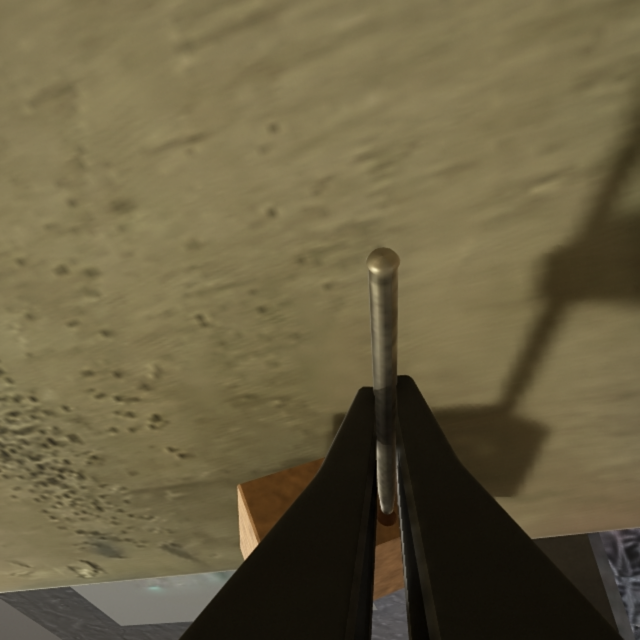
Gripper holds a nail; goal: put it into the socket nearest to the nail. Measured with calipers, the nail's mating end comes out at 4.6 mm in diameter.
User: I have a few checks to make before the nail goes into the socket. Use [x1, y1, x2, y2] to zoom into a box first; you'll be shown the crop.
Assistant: [320, 430, 460, 570]
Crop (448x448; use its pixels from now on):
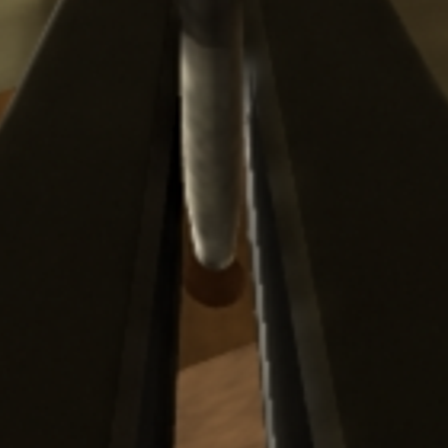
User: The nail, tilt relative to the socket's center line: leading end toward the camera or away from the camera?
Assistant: Away
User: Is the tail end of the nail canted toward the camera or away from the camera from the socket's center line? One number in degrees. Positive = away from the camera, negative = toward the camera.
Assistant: -11
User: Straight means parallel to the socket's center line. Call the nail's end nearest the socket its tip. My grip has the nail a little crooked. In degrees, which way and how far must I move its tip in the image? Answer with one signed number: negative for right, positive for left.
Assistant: 6°
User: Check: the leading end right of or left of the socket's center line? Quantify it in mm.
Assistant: Left, 0.4 mm
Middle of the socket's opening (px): (213, 277)
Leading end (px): (215, 252)
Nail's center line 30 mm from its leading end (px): (212, 90)
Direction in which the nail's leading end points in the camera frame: [0.10, 0.65, 0.75]
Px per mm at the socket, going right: 11.6
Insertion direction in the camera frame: [-0.07, 0.76, 0.65]
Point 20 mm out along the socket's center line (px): (249, 146)
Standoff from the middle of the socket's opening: 4.0 mm
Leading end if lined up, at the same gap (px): (220, 253)
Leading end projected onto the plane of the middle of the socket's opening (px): (208, 276)
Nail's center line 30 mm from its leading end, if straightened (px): (272, 38)
